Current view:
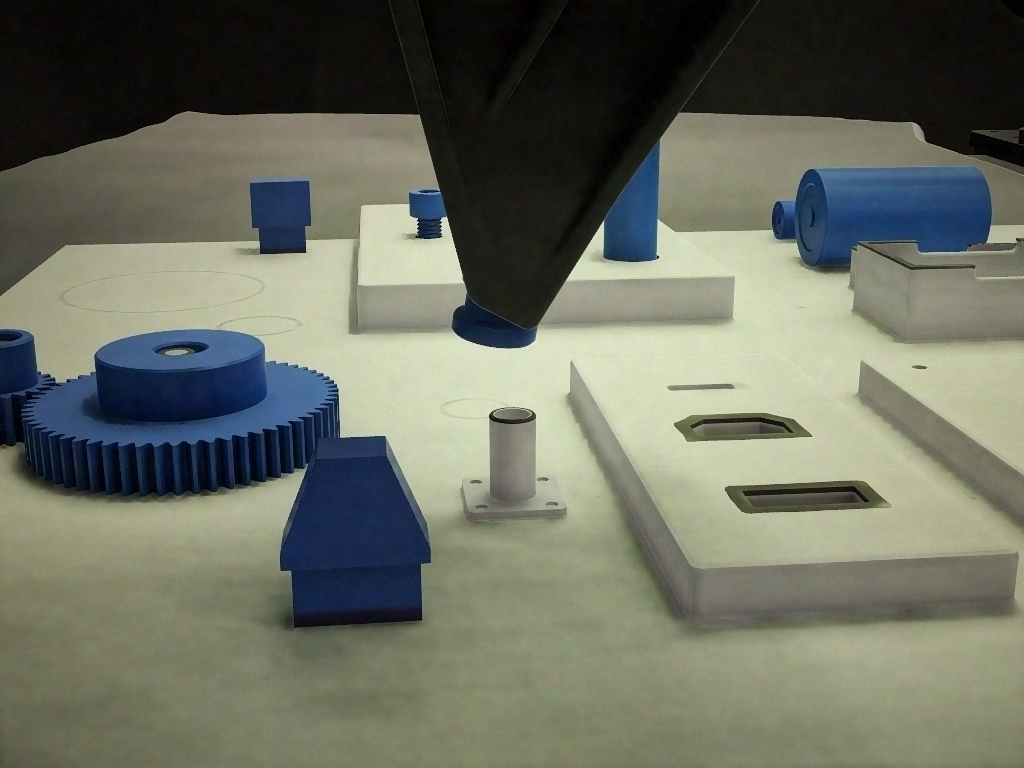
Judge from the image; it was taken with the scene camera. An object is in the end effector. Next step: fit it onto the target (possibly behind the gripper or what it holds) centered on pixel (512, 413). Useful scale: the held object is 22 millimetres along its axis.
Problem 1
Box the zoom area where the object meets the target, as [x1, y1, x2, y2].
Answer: [400, 290, 580, 470]
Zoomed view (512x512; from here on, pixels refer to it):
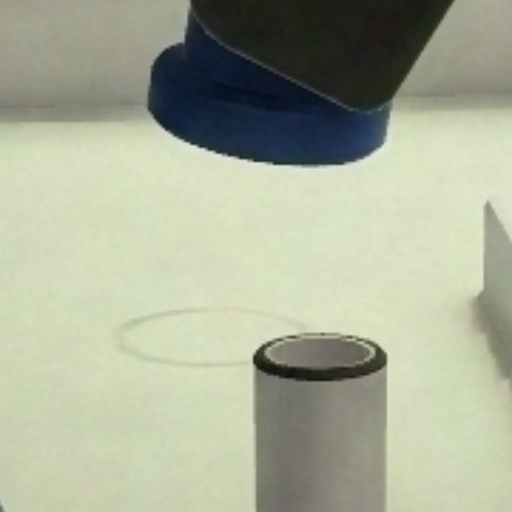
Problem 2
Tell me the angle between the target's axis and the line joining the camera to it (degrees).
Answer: 72.4 deg
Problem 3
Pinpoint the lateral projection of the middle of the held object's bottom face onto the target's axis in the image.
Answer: [319, 120]
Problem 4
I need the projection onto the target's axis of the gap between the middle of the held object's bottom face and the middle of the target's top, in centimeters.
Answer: 1.48 cm
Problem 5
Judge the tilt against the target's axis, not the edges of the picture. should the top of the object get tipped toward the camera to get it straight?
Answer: no
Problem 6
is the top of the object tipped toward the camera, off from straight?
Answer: yes
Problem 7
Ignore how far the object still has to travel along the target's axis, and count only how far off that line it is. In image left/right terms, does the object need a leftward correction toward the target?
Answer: No
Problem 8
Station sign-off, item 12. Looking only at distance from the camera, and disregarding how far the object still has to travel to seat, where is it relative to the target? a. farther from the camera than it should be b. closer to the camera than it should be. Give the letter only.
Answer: b
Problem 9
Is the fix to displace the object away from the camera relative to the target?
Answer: Yes
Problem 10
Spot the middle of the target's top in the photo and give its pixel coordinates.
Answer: [320, 351]
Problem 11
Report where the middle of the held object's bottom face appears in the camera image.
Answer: [265, 127]
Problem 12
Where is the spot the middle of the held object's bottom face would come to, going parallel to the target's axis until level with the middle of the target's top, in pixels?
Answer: [267, 361]
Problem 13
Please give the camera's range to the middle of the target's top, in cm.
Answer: 22.8 cm
